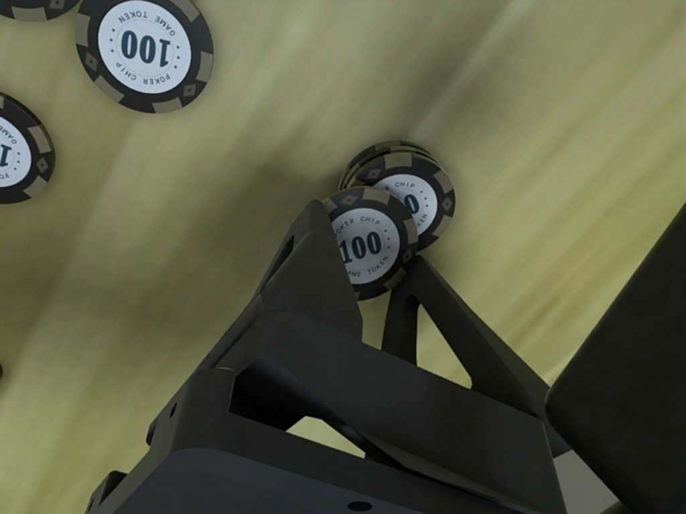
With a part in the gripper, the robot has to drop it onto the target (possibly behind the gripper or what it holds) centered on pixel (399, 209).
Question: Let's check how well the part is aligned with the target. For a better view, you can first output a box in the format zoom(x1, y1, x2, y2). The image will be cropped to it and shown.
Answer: zoom(260, 60, 560, 360)
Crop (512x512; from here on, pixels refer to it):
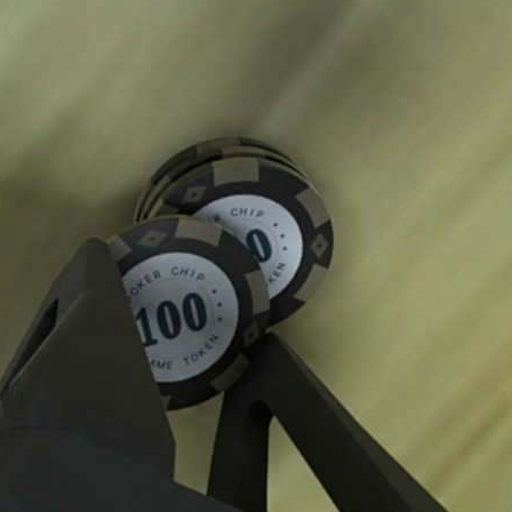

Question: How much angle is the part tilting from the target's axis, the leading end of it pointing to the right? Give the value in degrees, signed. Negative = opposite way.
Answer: -10

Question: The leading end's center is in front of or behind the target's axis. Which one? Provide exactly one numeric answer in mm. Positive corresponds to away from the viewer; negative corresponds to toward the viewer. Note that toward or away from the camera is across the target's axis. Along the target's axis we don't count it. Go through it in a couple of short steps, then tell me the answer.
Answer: Leading end at (168, 313), target at (238, 254)
Gap along the axis ≈ 11.6 mm
Pushed straight on, it lands at (162, 283)
Its miss has a component of 6.3 px away from the viewer
Scale that way ≈ 4.14 px/mm
Offset = 6.3 / 4.14 = 1.5 mm
Final answer: 1.5

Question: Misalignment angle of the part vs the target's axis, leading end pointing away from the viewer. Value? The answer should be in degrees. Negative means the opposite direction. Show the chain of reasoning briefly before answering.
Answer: Leading end at (168, 313)
10 mm back along its center line: (181, 331)
If it were straight, that would be at (174, 341)
The difference has a component of 6.8 px toward the viewer
At about 4.37 px/mm, that's 6.8 / 4.37 = 1.6 mm
Its tail end leans asin(1.6 / 10) = 9° that way, so its leading end points away from the viewer
Final answer: 9

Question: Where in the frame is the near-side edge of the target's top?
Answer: (215, 167)

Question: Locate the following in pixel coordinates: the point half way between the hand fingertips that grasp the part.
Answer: (171, 307)

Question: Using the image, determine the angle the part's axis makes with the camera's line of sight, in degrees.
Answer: 25°

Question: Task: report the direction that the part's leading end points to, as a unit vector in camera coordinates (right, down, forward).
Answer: [-0.22, -0.36, 0.91]

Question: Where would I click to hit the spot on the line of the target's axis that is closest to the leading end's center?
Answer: (248, 283)
